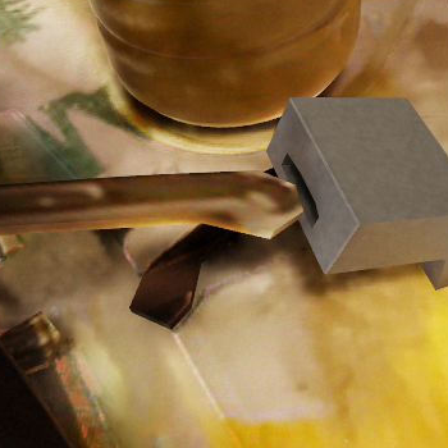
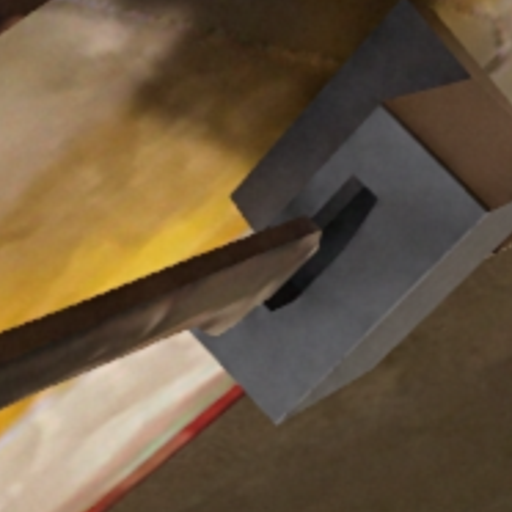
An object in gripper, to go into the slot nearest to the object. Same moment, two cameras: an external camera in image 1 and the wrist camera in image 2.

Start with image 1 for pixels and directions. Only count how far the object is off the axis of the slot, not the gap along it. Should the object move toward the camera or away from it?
away
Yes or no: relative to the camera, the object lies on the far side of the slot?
No
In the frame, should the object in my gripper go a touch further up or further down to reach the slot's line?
up
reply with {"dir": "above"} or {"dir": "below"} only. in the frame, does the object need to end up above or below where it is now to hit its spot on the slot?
{"dir": "above"}
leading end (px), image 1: [299, 199]
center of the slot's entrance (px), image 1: [300, 188]
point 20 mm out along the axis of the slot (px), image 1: [218, 193]
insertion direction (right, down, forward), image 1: [0.91, -0.06, 0.40]
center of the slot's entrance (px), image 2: [314, 247]
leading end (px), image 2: [291, 262]
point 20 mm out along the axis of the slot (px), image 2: [245, 276]
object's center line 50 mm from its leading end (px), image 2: [89, 350]
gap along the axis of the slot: 0.12 cm
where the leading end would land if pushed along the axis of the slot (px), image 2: [295, 260]
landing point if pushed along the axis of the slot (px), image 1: [303, 199]
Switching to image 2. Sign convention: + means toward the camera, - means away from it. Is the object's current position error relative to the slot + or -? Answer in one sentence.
The error is -.
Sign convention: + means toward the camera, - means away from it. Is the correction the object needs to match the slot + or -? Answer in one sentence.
The correction is +.
